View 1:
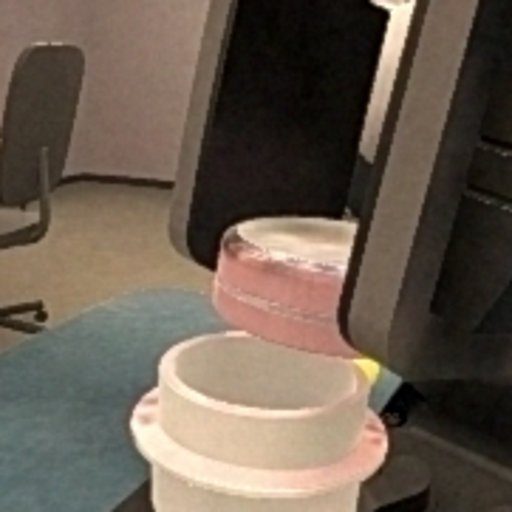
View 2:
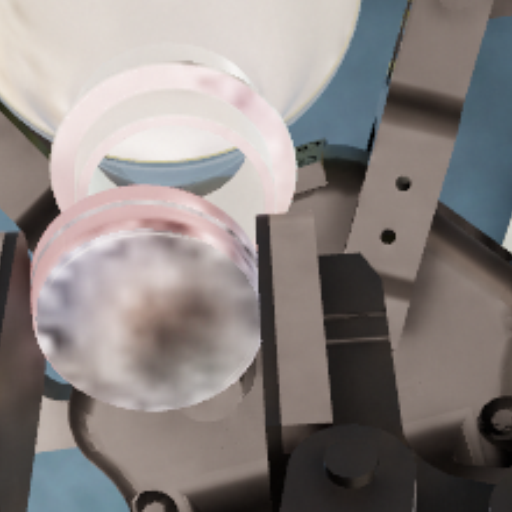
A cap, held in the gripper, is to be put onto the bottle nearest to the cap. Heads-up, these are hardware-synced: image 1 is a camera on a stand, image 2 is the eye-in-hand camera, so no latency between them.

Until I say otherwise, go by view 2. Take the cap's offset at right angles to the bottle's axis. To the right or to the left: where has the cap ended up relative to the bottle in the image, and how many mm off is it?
To the left, 3 mm
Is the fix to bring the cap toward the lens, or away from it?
Toward the lens, 7 mm.
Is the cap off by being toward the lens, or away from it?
Away from the lens, 7 mm.
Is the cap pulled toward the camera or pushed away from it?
pushed
